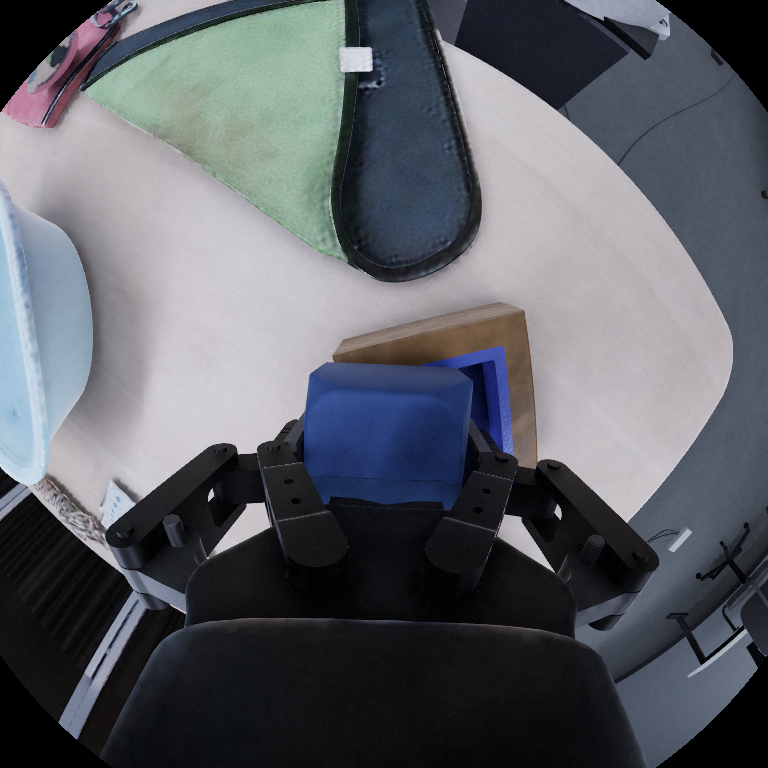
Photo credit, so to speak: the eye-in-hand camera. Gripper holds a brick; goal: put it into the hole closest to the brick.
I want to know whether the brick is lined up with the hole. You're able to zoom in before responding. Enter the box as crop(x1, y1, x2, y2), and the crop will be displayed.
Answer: crop(260, 200, 630, 570)
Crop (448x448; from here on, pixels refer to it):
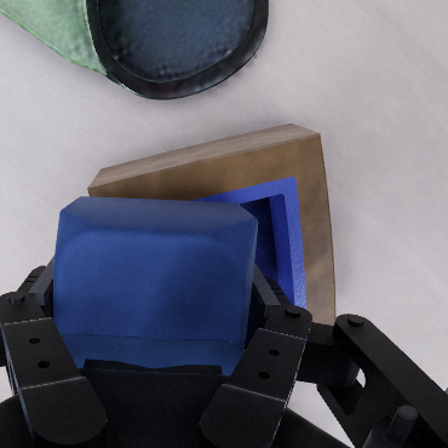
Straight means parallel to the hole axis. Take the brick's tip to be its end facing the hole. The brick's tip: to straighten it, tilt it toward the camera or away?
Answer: Toward, by 8°.
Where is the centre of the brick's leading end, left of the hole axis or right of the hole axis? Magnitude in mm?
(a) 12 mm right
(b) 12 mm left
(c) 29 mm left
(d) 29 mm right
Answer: c
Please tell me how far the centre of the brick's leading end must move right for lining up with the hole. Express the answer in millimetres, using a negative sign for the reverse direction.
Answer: +29
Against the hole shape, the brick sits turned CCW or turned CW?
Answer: CW
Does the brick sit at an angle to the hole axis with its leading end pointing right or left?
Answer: Left
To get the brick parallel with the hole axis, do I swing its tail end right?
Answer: No
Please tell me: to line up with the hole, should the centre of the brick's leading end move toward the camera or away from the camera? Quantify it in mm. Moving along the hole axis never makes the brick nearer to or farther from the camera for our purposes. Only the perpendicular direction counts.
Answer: 11 mm away
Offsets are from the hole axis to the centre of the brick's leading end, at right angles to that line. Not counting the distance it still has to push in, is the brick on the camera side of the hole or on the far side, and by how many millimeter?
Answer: On the camera side, 11 mm.
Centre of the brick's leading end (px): (155, 278)
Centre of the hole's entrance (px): (222, 281)
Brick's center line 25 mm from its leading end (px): (154, 301)
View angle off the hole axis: 30°
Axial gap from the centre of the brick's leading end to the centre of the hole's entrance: 8 mm
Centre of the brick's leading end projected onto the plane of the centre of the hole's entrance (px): (155, 269)
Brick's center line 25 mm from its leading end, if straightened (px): (153, 310)
